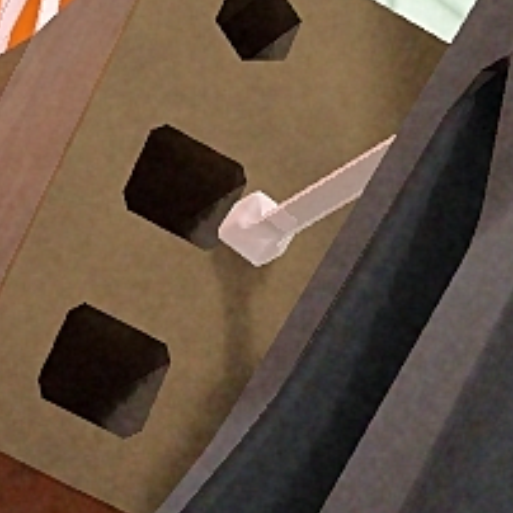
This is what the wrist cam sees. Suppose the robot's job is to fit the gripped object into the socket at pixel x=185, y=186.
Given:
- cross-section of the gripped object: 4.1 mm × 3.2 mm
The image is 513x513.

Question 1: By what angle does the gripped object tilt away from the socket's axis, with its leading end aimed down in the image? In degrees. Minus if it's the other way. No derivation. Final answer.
0
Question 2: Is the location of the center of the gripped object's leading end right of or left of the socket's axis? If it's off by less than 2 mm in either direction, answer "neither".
Right
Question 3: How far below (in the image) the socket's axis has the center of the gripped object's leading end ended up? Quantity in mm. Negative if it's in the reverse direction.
+3.2
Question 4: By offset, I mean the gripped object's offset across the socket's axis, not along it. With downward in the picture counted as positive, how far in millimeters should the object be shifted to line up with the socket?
-3.2 mm
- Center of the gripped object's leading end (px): [245, 236]
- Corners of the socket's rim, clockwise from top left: [156, 118], [252, 170], [215, 256], [117, 204]
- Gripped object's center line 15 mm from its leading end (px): [335, 182]
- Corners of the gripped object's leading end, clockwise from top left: [234, 201], [279, 235], [257, 271], [211, 236]
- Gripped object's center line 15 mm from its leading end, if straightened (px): [337, 182]
